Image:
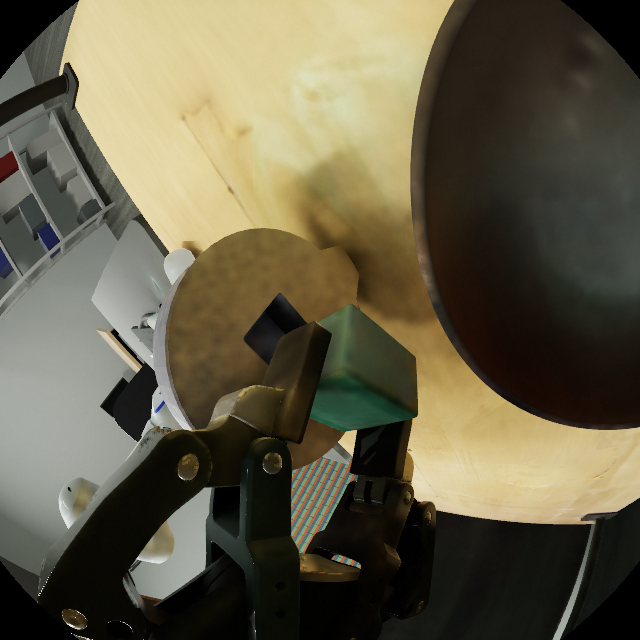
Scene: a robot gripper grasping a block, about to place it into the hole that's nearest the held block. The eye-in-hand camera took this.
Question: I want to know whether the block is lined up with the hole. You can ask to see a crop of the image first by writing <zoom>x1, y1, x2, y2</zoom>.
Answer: <zoom>180, 230, 470, 520</zoom>
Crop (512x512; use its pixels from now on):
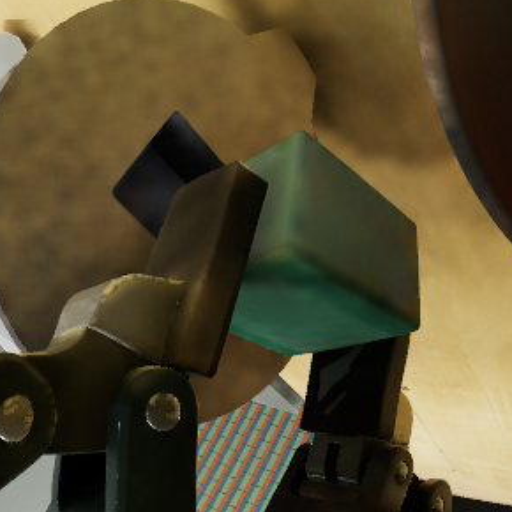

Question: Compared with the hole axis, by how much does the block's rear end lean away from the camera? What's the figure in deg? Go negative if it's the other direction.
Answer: 1

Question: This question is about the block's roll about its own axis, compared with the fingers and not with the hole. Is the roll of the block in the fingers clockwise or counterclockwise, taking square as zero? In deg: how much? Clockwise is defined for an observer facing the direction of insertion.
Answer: Counterclockwise, 2°

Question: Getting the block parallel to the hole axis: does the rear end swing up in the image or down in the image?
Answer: Down

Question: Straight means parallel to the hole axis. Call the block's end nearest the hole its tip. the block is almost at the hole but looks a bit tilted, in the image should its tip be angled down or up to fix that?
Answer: its tip should be angled up.

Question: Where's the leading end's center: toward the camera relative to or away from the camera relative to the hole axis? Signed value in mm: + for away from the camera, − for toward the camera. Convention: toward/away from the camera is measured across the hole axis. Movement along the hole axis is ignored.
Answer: -2

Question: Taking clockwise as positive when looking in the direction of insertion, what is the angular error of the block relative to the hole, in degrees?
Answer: -12°

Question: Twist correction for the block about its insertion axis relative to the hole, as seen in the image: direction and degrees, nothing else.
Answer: clockwise 12°
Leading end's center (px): x=235, y=281
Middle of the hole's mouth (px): x=200, y=207
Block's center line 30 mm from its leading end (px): x=338, y=245
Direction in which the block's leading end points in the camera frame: [-0.68, 0.39, 0.62]
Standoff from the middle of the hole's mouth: 15 mm
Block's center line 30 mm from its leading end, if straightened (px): x=343, y=285
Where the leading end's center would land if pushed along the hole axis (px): x=195, y=279
